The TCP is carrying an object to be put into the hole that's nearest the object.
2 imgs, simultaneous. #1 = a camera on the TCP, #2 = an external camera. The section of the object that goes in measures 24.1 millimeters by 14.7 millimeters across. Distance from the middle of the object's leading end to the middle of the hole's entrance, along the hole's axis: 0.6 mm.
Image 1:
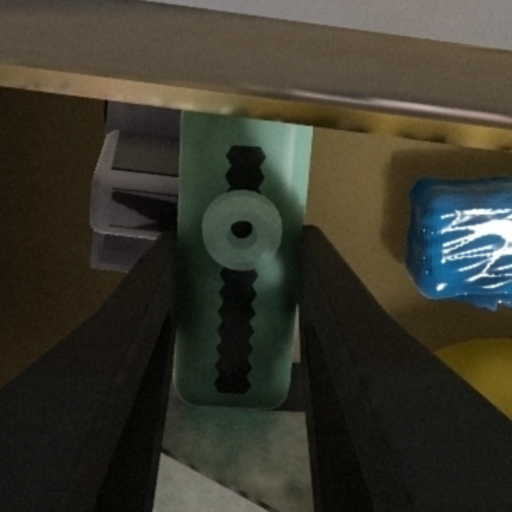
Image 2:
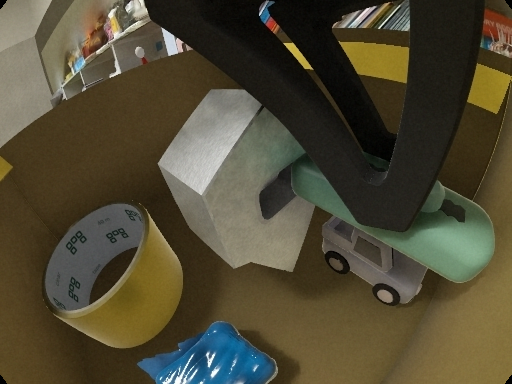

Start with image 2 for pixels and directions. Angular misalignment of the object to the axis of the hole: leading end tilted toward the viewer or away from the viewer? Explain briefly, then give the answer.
Leading end at (305, 162)
50 mm back along its center line: (437, 225)
If it were straight, that would be at (441, 217)
The difference has a component of 0.8 px away from the viewer
At about 0.51 px/mm, that's 0.8 / 0.51 = 1.6 mm
Its rear end leans asin(1.6 / 50) = 2° that way, so its leading end points toward the viewer
Answer: toward
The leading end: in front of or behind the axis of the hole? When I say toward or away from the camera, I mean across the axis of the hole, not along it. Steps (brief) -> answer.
Image 2: leading end at (305, 162), hole at (285, 187)
Image 1: leading end at (229, 393), hole at (282, 385)
Let g be the gap along the axis, d the offset away from image 2's camera, and s the offset downward in image 2
s ≈ -10.7 mm
In image 2 it looks 3.2 mm out along the axis: 0.85 g + 0.53 d + 0.04 s = 3.2
In image 1 it looks -10.8 mm across the axis (right is positive): -0.84 d + 0.55 s = -10.8
Solving: g = 0.6 mm, d = 5.9 mm
Answer: behind
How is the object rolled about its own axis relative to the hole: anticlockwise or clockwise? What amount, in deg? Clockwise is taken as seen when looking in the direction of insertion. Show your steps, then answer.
Across its leading end, its midline runs from (305, 176) to (305, 148)
Matched to the hole, that would run from (305, 176) to (305, 148)
So it's rolled about 0°
Answer: 0°
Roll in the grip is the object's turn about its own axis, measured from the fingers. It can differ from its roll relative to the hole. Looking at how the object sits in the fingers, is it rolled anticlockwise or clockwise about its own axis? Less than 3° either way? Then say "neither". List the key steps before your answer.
Across its leading end, its midline runs from (305, 176) to (305, 148)
Square in the fingers, that would run from (304, 176) to (306, 148)
So it's rolled about 2° anticlockwise
Answer: neither
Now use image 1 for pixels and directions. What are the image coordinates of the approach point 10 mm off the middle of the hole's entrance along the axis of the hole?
(285, 345)
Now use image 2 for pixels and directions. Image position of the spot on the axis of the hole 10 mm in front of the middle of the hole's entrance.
(309, 198)
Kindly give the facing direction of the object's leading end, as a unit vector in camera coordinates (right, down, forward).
[-0.70, -0.40, 0.59]
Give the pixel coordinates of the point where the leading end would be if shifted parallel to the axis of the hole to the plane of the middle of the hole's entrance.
(304, 162)
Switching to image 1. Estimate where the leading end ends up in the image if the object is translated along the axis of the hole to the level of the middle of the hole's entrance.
(229, 396)
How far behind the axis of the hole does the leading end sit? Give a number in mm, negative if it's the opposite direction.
-5.2
